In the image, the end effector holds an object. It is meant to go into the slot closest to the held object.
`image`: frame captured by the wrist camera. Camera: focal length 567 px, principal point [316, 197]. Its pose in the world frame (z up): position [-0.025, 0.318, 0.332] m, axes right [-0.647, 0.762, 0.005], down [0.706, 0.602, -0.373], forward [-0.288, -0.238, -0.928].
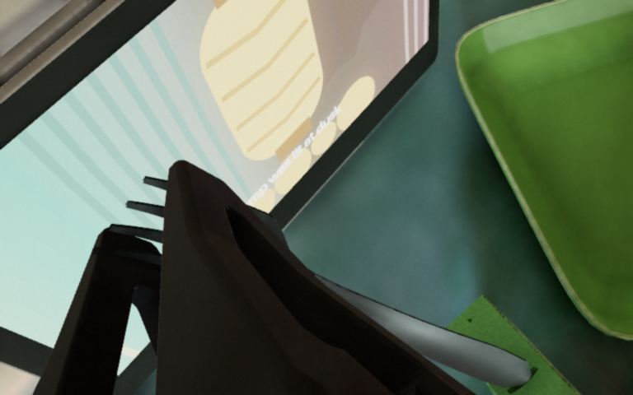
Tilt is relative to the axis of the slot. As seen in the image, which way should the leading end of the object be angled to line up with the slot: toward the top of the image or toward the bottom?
bottom

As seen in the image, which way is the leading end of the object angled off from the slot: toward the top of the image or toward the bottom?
top
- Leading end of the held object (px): [526, 379]
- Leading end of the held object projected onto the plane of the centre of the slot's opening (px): [537, 388]
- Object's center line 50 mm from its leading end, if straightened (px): [475, 338]
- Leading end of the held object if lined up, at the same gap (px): [511, 371]
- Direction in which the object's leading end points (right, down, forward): [0.70, 0.40, 0.59]
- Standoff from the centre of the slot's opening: 13.5 mm

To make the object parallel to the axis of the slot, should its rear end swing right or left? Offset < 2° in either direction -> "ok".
Right
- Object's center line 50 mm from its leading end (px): [456, 348]

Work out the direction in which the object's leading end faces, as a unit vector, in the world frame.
[-0.34, 0.64, -0.69]

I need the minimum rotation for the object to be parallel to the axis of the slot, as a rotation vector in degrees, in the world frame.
[-5, -6, -3]
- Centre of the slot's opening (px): [523, 380]

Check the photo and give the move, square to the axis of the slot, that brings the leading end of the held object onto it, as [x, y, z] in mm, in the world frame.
[0.1, -5.3, -4.0]

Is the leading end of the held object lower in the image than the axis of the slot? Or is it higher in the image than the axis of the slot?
Lower

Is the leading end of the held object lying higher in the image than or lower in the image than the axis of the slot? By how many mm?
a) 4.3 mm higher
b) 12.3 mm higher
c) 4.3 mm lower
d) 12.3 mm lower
c
